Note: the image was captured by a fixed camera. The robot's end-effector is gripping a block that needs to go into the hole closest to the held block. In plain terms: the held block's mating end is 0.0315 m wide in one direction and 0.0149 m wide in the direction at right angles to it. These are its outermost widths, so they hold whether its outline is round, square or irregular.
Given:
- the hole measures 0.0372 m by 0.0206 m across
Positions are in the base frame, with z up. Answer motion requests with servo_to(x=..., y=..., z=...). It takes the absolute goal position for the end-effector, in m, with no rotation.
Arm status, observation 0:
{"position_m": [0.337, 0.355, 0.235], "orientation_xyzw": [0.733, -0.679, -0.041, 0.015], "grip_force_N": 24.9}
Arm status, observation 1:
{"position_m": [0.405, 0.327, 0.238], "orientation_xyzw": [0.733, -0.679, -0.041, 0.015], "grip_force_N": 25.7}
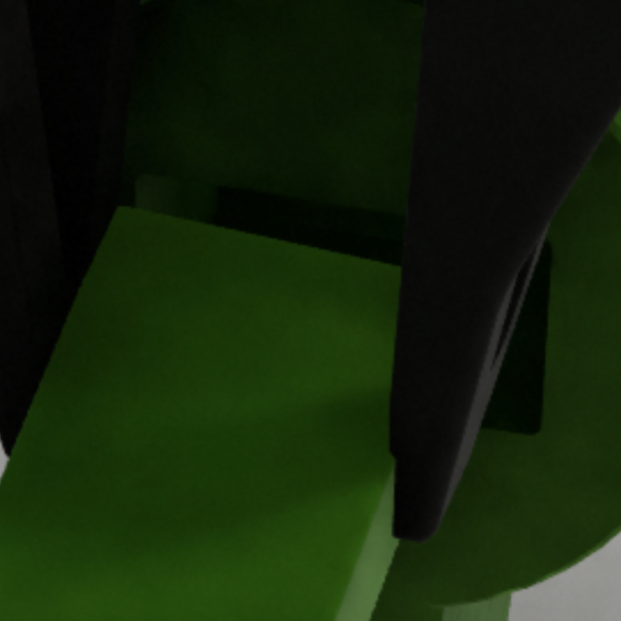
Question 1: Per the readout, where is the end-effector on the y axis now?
0.327 m
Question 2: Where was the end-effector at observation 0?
[0.337, 0.355, 0.235]
